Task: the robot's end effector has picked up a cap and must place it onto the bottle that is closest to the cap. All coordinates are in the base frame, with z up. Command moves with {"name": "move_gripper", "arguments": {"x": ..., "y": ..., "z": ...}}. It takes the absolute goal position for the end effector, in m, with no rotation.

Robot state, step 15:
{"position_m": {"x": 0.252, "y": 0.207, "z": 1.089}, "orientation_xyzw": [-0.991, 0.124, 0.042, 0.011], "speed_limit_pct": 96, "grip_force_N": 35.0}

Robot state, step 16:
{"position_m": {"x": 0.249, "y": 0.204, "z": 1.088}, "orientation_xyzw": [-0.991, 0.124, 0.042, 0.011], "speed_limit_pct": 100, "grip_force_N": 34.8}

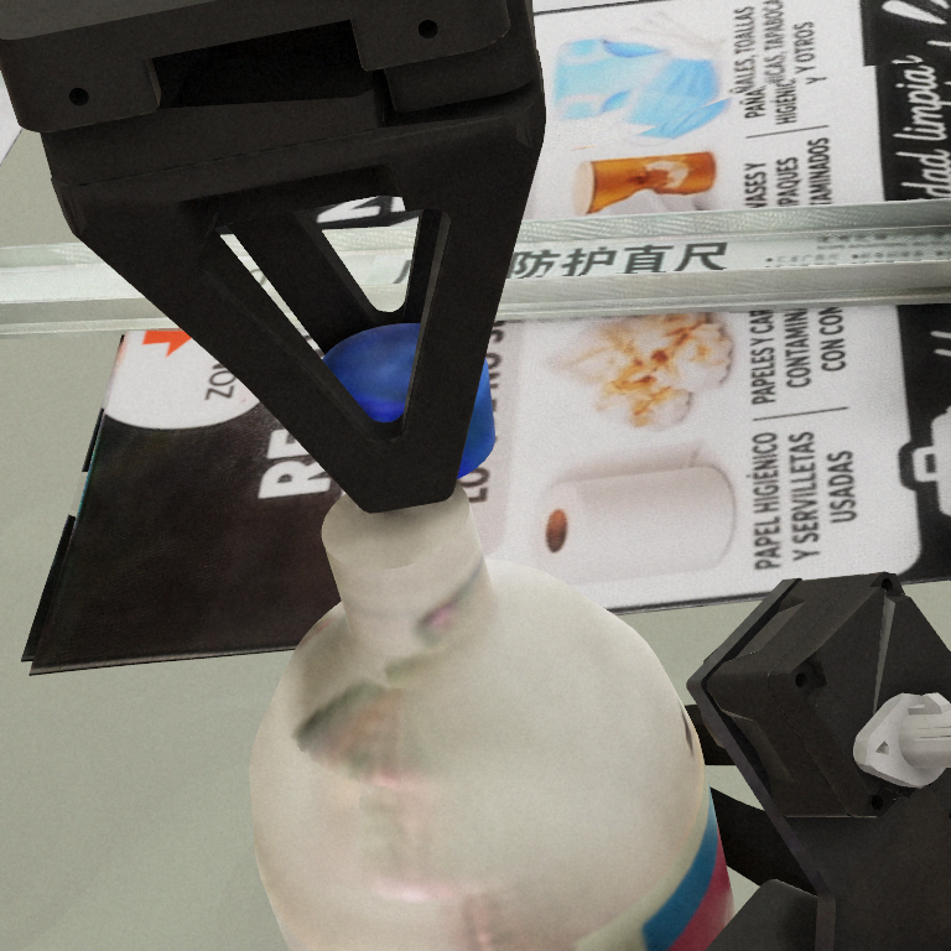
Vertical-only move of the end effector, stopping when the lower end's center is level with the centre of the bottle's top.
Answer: {"name": "move_gripper", "arguments": {"x": 0.249, "y": 0.204, "z": 1.083}}
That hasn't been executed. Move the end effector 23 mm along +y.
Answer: {"name": "move_gripper", "arguments": {"x": 0.249, "y": 0.227, "z": 1.088}}
